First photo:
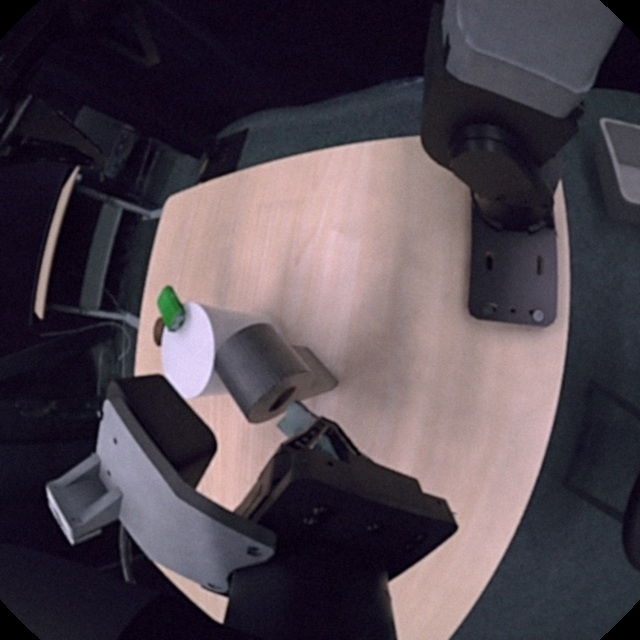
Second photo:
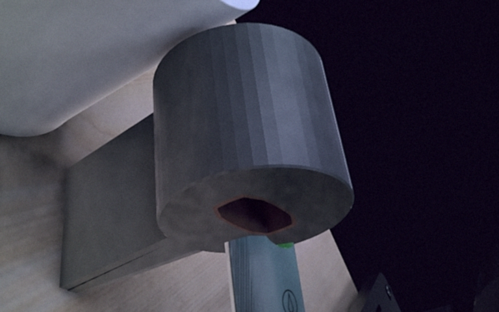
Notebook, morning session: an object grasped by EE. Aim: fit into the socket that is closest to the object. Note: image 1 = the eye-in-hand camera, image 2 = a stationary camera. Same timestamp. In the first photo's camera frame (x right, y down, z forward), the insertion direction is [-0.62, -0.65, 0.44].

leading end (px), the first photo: (287, 413)
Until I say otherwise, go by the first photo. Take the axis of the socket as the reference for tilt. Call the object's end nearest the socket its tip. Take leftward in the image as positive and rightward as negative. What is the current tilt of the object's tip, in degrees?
9.6°
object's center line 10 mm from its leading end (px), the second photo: (266, 281)
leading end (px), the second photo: (261, 244)
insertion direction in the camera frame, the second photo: [-0.12, -0.85, 0.51]
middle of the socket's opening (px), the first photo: (282, 399)
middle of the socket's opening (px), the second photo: (256, 216)
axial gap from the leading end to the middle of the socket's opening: 9.7 mm
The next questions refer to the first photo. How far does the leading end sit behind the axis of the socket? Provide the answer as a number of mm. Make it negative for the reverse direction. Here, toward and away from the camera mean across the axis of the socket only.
0.0
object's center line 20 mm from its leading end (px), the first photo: (308, 432)
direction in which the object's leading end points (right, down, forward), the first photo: [-0.74, -0.54, 0.40]
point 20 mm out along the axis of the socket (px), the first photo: (299, 422)
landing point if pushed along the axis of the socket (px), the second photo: (256, 212)
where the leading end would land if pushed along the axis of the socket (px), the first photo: (278, 402)
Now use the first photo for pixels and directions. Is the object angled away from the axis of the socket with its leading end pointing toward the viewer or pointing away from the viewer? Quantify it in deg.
0.8° away
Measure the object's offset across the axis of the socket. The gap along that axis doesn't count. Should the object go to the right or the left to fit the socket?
It should go to the right.
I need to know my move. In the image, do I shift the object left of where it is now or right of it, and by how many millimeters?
Right of it, 3.0 mm
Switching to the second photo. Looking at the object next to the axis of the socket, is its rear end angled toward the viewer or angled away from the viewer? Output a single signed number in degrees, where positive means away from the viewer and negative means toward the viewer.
9.6
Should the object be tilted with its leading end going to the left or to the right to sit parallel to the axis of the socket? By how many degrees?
0.2° right
